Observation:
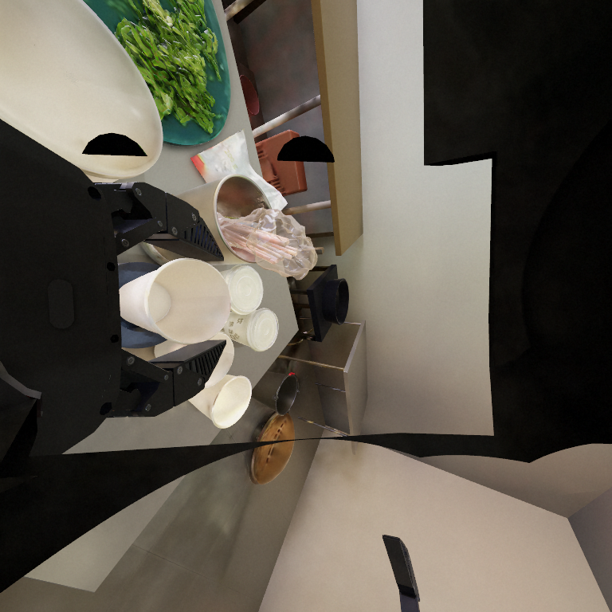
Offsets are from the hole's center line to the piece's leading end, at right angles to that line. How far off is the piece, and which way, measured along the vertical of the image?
3 mm toward the top

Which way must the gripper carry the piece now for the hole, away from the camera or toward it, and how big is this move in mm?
Away from the camera, 5 mm.

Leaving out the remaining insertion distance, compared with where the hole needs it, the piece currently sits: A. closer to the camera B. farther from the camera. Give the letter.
A

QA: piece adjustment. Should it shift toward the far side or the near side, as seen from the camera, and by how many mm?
Far side, 5 mm

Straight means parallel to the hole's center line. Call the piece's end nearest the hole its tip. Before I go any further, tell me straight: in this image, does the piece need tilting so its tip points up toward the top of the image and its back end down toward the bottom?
Yes
